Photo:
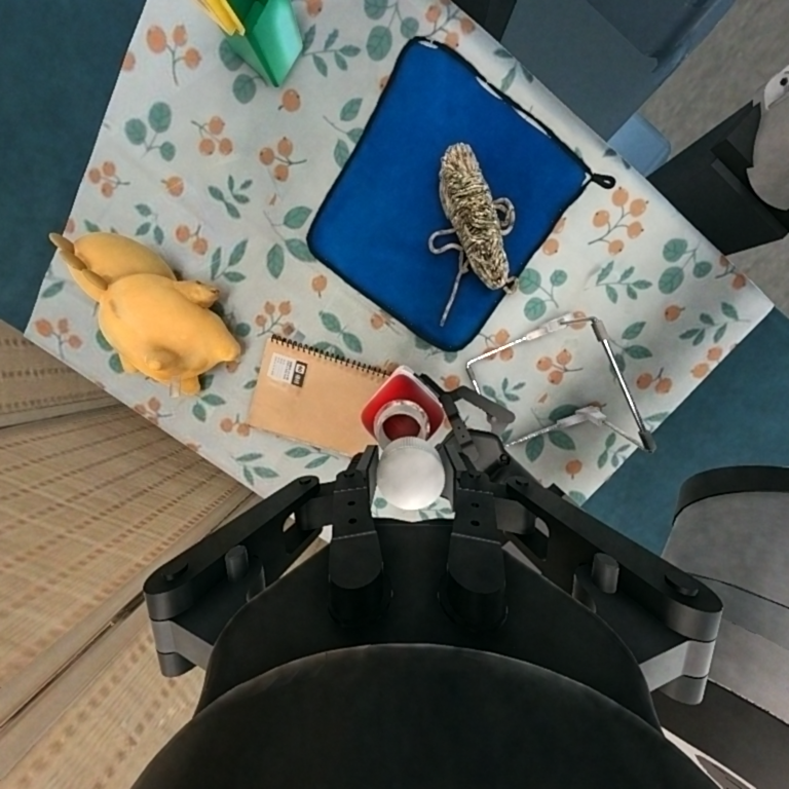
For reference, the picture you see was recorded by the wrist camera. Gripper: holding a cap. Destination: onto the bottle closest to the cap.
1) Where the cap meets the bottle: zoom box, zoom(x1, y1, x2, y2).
zoom(330, 400, 480, 550)
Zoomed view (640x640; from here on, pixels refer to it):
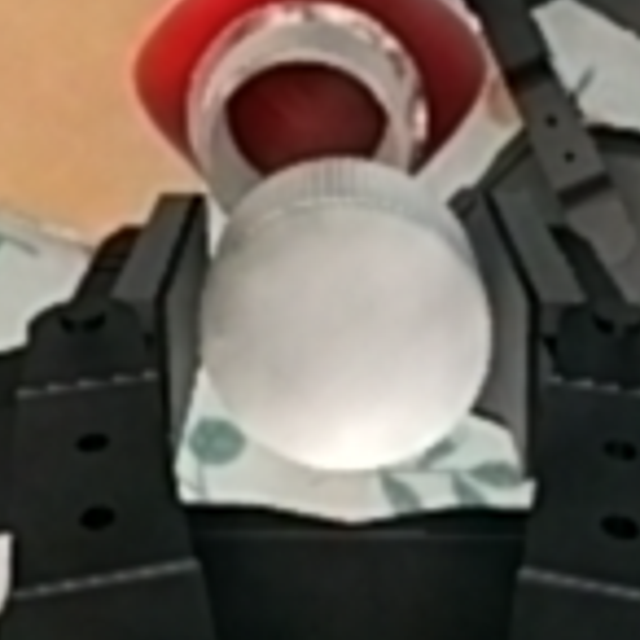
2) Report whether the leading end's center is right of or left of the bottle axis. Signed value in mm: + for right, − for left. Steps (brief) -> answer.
Leading end at (342, 286), bottle at (303, 151)
Gap along the axis ≈ 6.3 mm
Pushed straight on, it lands at (341, 268)
Its miss has a component of 39.6 px right
Scale that way ≈ 6.4 px/mm
Offset = 39.6 / 6.4 = 6.2 mm
Final answer: 6.2
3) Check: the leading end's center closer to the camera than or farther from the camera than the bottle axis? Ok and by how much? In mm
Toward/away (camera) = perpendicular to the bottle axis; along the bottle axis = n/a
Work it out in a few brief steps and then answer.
Leading end at (342, 286), bottle at (303, 151)
Gap along the axis ≈ 6.3 mm
Pushed straight on, it lands at (341, 268)
Its miss has a component of 115.8 px farther from the camera
Scale that way ≈ 6.04 px/mm
Offset = 115.8 / 6.04 = 19.2 mm
Final answer: 19.2 mm farther
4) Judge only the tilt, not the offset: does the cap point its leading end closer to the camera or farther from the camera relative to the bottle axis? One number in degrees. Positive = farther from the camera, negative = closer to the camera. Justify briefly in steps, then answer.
If it were straight, the cap would be seen about 27° from end-on
It's seen about 25° from end-on
Its rear end leans 27 - 25 = 2° closer to the camera, so its leading end points farther from the camera
Final answer: 2
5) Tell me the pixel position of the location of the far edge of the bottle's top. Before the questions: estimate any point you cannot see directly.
(302, 252)
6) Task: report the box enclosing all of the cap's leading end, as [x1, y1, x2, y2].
[209, 157, 478, 410]
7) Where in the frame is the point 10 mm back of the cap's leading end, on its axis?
(343, 317)
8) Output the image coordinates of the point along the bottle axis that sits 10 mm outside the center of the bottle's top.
(301, 174)
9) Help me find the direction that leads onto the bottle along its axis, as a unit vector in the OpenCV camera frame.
[0.05, -0.17, 0.98]
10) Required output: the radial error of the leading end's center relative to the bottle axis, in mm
20.1
